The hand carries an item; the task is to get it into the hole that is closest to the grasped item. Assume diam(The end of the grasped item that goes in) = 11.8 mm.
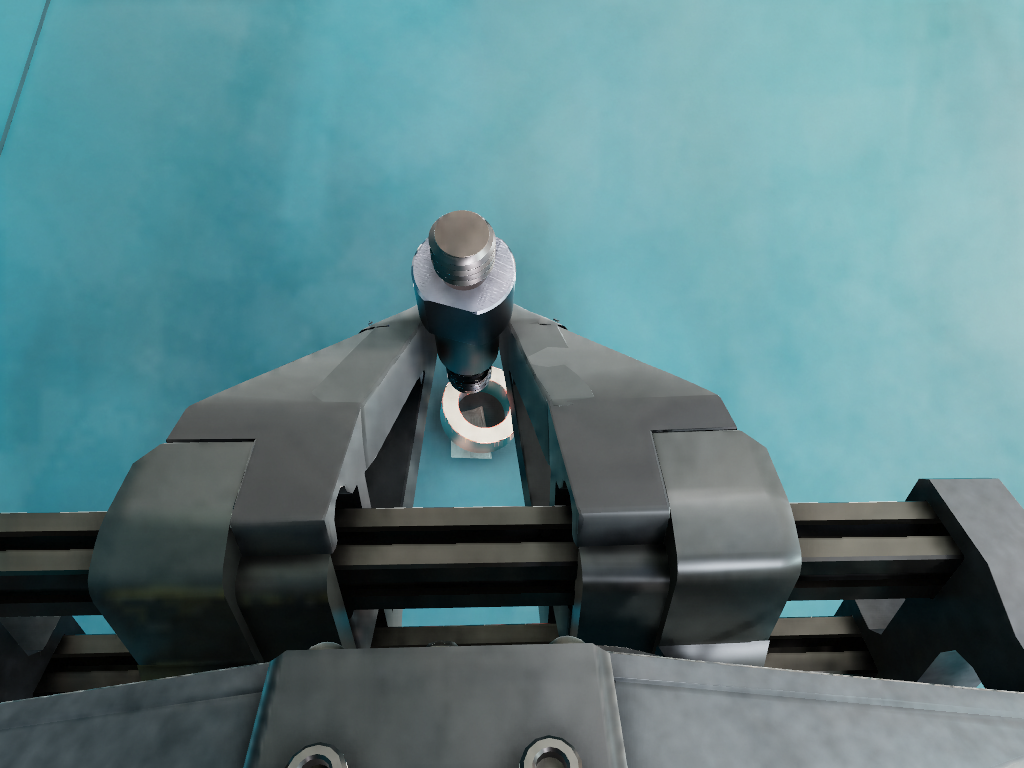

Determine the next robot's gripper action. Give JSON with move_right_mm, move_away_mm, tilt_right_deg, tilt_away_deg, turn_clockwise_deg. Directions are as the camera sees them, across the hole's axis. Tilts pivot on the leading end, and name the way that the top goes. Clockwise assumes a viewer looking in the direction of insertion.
{"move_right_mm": 6.1, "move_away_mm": 2.1, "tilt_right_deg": 6, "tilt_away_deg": 4, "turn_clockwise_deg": 0}
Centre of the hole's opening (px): [484, 403]
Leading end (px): [469, 375]
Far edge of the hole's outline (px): [490, 380]
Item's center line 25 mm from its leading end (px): [467, 336]
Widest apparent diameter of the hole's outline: 51 px
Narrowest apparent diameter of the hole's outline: 47 px
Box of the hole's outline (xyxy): [458, 379, 509, 427]
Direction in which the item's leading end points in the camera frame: [-0.04, 0.35, 0.93]
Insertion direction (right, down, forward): [-0.16, 0.39, 0.91]

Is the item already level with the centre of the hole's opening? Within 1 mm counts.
No
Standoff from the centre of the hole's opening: 21 mm
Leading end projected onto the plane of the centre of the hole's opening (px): [462, 403]
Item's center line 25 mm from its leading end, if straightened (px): [480, 332]
